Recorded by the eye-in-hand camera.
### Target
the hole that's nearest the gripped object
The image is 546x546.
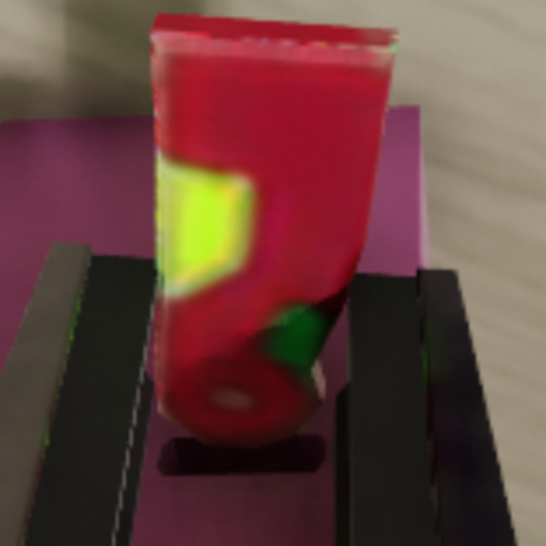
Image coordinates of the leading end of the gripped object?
[235, 435]

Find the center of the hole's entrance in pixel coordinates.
[242, 455]

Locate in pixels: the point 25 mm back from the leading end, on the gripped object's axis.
[245, 317]

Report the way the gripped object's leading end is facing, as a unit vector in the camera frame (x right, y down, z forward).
[-0.09, 0.74, 0.67]

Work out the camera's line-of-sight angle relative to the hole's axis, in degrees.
35.8

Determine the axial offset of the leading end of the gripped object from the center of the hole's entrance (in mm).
6.4

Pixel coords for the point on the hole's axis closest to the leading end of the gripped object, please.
[236, 424]

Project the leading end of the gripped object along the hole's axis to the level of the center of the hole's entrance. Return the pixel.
[241, 466]

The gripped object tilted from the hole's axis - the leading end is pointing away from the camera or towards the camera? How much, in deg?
6.2° away

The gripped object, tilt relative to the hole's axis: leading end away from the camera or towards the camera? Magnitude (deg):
6.2° away

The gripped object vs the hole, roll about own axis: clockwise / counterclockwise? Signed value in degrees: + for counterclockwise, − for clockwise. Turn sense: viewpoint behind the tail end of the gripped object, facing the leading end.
2.3

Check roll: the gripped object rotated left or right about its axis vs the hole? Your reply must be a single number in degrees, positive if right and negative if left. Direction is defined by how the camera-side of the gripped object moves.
2.3

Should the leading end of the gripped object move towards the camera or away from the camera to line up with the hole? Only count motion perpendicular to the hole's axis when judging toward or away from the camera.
away

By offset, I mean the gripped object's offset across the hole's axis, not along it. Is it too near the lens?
Yes

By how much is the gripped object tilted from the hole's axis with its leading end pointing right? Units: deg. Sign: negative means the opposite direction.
-8.7

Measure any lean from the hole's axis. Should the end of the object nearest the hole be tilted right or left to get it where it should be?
right
